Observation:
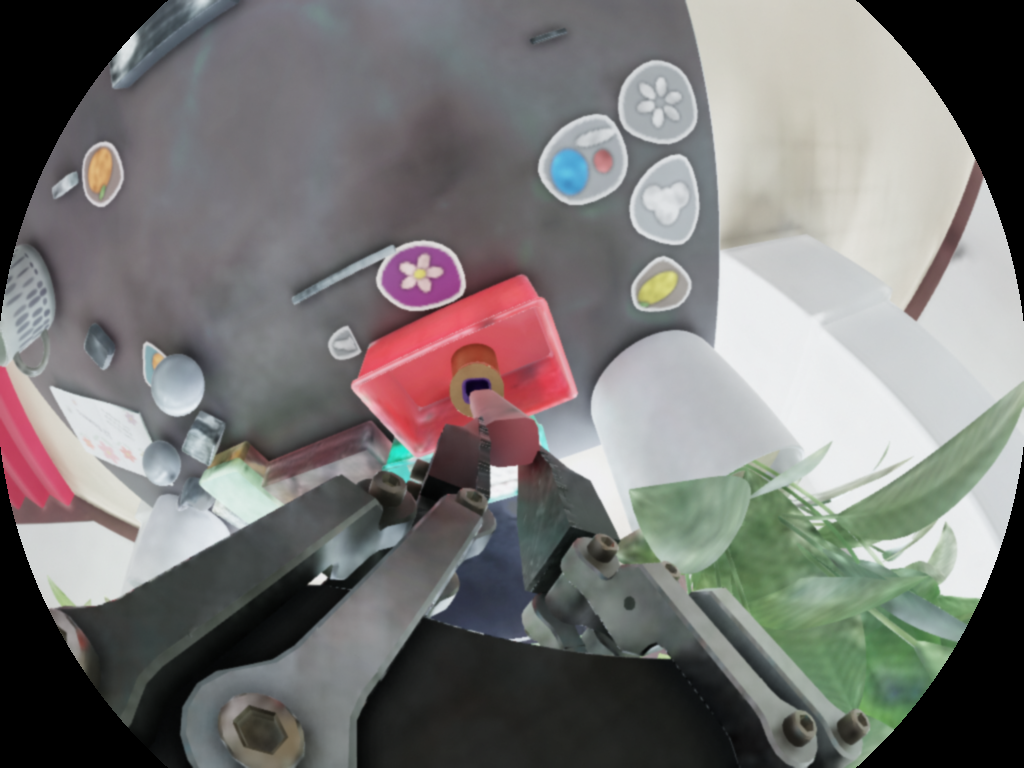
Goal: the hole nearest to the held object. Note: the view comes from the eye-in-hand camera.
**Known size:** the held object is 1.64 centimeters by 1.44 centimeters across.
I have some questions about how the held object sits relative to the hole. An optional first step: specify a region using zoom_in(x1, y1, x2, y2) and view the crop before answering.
zoom_in(430, 350, 530, 450)
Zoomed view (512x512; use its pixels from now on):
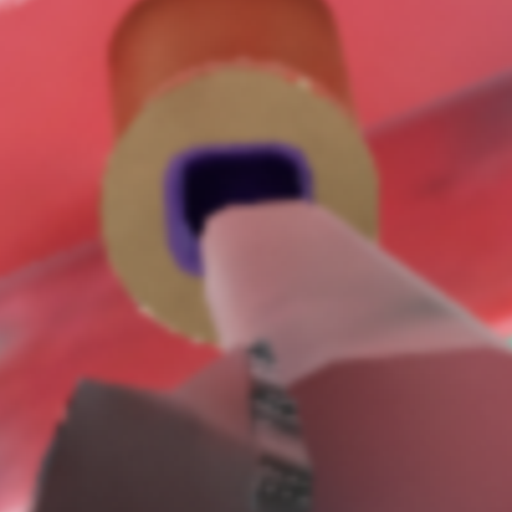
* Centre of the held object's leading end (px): x=269, y=261
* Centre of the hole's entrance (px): x=239, y=209
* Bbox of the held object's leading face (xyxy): [201, 200, 336, 322]
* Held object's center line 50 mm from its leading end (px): x=306, y=314
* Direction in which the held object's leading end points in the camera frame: [-0.15, -0.05, 0.99]
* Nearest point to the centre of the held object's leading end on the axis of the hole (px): x=237, y=230
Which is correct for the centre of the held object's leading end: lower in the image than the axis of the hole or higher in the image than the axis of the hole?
Lower
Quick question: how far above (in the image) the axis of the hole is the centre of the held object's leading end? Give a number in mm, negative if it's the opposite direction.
-4
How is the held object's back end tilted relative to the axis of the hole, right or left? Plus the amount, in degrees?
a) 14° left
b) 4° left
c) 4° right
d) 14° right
c
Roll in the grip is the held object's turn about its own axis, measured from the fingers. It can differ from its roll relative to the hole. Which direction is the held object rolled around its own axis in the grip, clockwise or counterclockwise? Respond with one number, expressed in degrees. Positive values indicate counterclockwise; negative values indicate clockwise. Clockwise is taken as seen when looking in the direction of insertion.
28
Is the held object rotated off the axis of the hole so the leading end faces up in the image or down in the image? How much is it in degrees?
Down, 3°
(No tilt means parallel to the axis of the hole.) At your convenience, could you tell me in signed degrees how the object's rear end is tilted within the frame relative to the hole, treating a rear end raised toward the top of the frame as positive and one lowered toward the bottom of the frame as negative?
+3°
